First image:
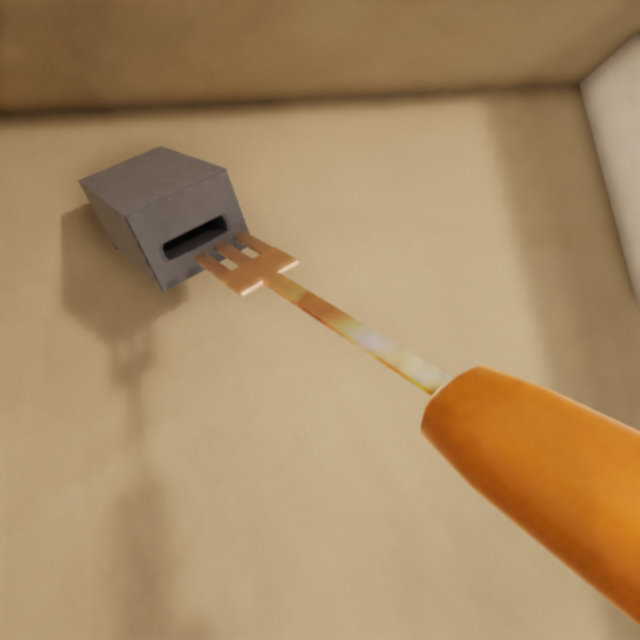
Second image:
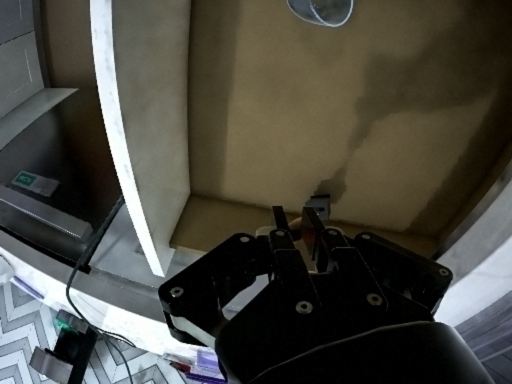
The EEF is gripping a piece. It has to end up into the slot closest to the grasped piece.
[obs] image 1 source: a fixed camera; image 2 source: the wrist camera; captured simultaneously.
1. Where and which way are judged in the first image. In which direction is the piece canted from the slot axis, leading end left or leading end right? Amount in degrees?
Left, 1 degree

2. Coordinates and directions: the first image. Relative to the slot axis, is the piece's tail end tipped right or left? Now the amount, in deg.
Right, 1 degree

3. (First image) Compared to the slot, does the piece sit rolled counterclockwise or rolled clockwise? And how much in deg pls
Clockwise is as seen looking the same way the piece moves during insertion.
0 degrees

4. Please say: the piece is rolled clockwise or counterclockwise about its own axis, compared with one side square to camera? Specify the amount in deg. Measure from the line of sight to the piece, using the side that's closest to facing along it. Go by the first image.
Clockwise, 34 degrees

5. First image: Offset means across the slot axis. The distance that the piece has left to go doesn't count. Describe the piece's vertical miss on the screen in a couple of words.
Too far up
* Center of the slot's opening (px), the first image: (195, 238)
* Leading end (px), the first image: (218, 245)
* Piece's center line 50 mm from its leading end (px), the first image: (334, 313)
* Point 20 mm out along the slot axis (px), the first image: (226, 258)
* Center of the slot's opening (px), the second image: (317, 209)
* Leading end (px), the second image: (314, 211)
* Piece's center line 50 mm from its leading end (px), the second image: (308, 218)
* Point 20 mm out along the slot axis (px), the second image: (315, 211)
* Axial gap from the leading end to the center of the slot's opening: 13.1 mm
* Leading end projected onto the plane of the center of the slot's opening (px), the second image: (316, 210)
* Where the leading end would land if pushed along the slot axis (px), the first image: (198, 232)

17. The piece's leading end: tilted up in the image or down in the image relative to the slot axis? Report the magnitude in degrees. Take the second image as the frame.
0 degrees
